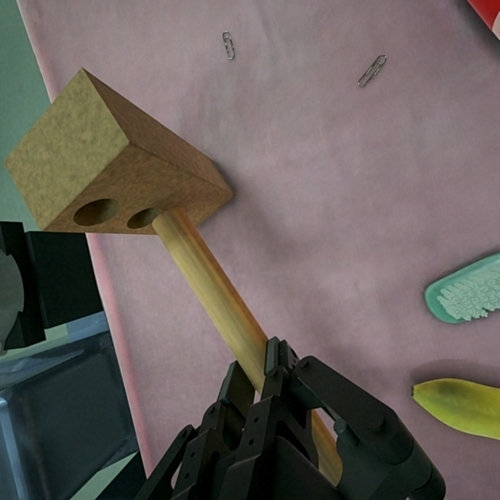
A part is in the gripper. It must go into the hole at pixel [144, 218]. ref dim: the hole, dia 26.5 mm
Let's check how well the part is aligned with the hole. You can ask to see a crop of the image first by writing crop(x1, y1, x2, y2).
crop(50, 130, 250, 330)
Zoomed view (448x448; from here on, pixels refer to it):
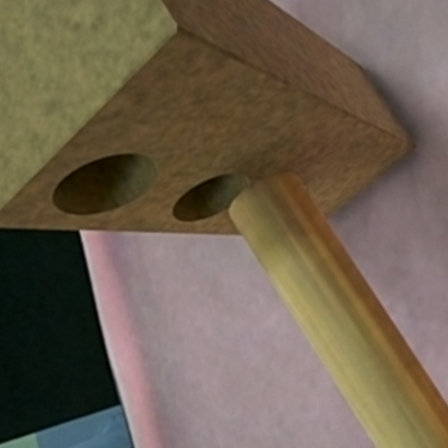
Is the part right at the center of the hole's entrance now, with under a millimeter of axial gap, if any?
no
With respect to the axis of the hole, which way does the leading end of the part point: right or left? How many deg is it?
left, 1°
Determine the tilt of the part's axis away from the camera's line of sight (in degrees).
67°
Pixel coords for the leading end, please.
(263, 194)
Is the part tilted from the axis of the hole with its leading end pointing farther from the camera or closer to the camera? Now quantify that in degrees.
0°
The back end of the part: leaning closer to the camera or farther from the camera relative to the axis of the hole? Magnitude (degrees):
0°
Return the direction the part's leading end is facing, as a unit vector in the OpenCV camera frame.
[-0.56, -0.82, 0.12]
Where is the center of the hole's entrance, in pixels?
(212, 198)
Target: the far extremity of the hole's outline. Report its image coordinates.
(222, 211)
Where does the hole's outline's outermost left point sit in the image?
(174, 217)
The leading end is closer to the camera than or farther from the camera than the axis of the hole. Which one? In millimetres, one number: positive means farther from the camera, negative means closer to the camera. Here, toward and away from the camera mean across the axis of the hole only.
-2
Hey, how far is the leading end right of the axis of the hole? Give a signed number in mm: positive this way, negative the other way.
15
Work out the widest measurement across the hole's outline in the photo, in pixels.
84 px
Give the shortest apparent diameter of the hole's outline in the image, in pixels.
35 px
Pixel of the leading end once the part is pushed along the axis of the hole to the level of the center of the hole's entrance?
(250, 174)
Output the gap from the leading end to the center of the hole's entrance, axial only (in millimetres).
8 mm
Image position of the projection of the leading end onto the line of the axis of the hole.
(225, 218)
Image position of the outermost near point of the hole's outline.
(200, 182)
